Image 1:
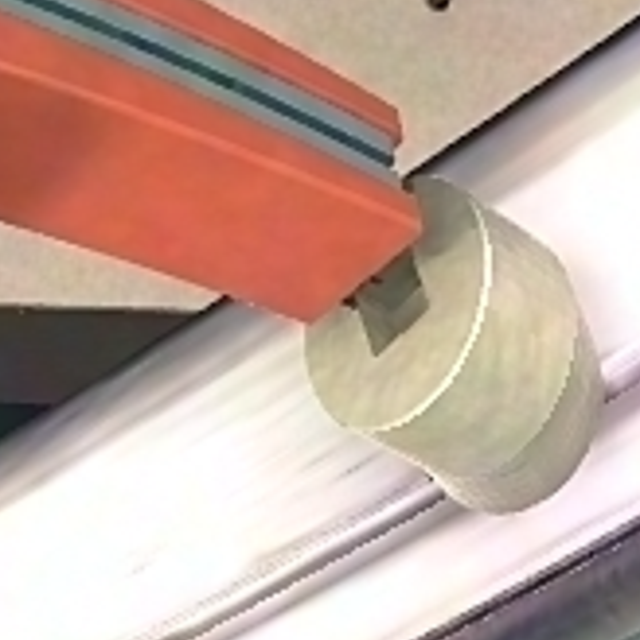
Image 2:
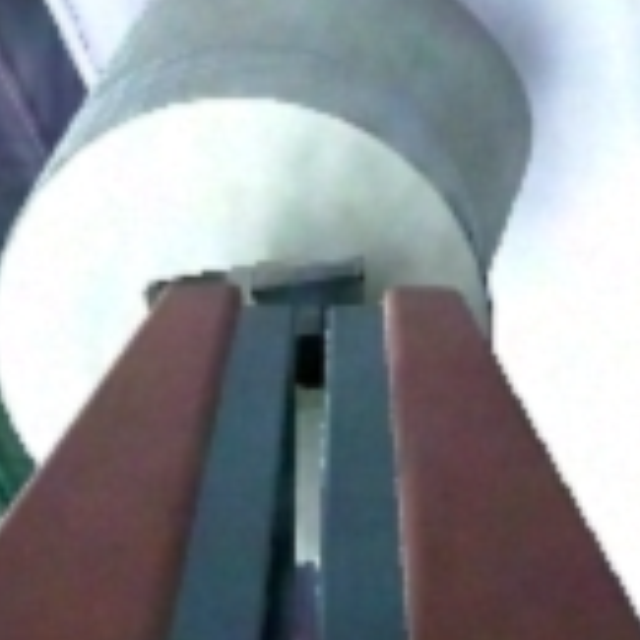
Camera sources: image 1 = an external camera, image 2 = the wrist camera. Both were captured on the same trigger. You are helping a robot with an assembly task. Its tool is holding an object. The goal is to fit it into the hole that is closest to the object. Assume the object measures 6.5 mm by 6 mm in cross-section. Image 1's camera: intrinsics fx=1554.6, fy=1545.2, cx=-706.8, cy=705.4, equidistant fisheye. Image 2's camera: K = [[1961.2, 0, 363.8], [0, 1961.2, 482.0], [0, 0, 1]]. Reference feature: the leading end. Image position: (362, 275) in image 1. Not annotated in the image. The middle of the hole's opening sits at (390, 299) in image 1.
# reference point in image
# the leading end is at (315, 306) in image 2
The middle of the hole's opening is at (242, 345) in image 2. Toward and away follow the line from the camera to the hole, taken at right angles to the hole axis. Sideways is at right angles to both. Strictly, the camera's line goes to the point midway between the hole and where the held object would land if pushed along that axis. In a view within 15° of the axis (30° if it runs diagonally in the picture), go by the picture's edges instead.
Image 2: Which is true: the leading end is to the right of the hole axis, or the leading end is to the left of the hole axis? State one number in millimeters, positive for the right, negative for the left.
4.1
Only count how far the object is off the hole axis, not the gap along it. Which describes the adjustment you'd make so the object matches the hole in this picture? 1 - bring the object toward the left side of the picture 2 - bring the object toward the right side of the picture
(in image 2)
1
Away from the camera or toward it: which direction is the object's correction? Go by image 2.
Away from the camera.
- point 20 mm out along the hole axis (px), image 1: (259, 227)
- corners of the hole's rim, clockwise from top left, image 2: (141, 283), (310, 253), (340, 404), (176, 432)
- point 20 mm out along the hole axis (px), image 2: (222, 475)
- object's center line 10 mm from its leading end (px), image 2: (312, 358)
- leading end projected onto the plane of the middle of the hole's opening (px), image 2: (315, 300)
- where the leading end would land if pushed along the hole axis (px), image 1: (369, 279)
